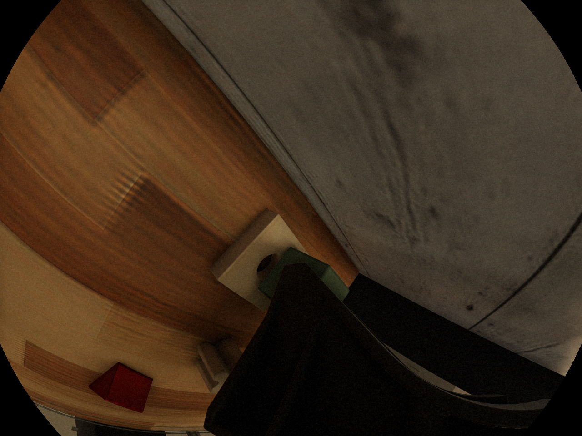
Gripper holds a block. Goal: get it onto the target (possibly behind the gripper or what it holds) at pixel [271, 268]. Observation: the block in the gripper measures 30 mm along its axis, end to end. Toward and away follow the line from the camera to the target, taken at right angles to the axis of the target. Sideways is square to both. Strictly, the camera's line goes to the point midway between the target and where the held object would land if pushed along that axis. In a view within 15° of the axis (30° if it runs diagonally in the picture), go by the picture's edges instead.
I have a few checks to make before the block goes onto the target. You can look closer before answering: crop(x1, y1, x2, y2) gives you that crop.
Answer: crop(160, 150, 370, 360)
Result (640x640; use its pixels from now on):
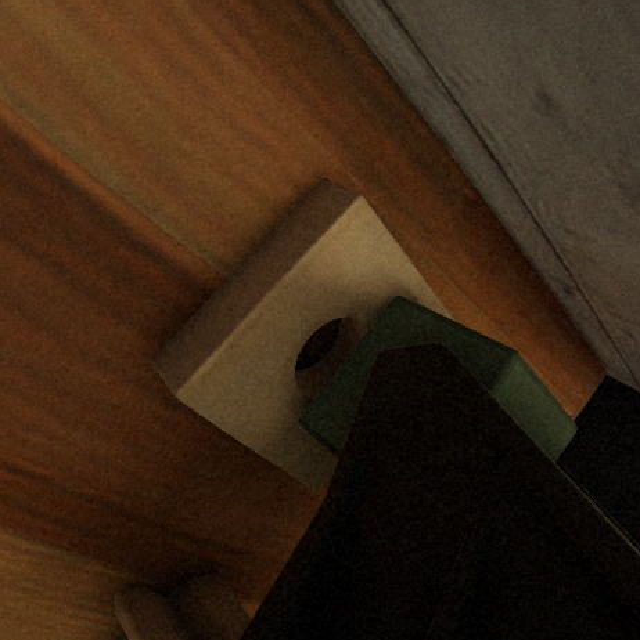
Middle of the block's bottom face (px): [388, 393]
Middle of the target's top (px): [338, 360]
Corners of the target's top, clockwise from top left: [361, 193], [463, 328], [320, 492], [173, 397]
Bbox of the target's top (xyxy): [173, 193, 463, 492]
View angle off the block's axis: 47°
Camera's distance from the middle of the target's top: 11.7 cm
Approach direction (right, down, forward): [-0.61, -0.29, 0.74]
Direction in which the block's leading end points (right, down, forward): [-0.61, -0.20, 0.76]
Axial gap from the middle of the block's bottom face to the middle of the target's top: 2.4 mm
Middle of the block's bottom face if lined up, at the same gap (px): [345, 367]
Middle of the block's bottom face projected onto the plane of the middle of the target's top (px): [380, 387]
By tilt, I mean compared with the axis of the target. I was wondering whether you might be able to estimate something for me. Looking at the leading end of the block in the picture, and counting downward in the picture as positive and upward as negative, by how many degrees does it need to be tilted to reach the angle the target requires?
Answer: -3°
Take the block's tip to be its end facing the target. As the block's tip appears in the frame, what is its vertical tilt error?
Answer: Tip tilted down
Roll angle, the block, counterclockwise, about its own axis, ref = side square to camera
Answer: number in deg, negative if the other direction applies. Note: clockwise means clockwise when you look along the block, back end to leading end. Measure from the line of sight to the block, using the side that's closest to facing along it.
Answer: -5
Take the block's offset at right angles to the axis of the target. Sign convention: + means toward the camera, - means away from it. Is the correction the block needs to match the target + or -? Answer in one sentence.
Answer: The correction is +.
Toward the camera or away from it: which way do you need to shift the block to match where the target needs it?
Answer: Toward
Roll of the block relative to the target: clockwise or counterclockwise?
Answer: Counterclockwise
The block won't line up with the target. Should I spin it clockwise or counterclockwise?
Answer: Spin it 2° clockwise.
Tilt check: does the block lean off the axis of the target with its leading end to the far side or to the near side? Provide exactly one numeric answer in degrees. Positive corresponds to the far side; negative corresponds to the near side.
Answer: 4
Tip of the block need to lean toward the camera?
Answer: Yes
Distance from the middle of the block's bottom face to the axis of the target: 13.6 mm
